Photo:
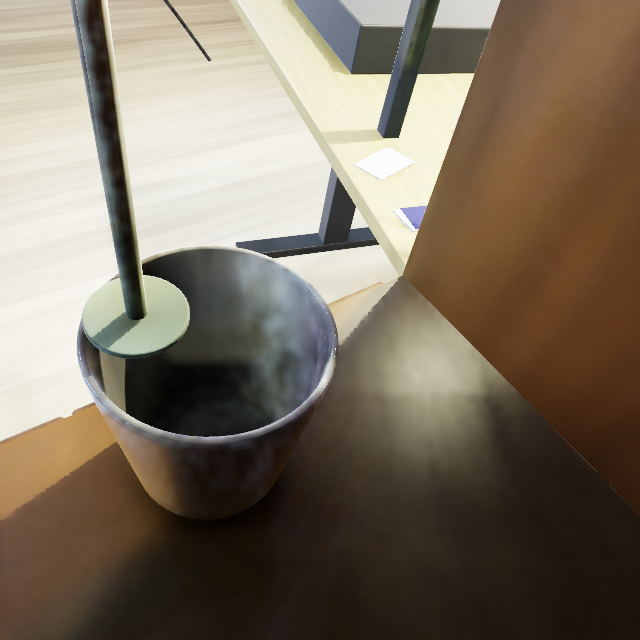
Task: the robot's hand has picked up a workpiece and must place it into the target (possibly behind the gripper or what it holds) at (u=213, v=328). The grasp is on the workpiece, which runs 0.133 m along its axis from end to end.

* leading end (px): [137, 317]
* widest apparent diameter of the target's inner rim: 247 px
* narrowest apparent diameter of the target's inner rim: 187 px
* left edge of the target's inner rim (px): [84, 336]
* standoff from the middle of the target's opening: 0.0034 m
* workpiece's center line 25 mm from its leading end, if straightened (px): [127, 242]
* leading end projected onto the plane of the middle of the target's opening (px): [138, 325]
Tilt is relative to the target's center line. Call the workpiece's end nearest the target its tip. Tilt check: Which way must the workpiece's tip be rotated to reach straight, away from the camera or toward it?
The tip must be rotated 3° toward the camera.
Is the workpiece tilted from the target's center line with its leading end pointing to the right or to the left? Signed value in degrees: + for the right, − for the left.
0
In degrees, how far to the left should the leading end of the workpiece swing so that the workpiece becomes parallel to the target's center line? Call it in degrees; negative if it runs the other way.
0
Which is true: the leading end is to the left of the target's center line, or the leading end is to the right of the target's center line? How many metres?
0.0189 m left
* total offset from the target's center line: 0.0190 m
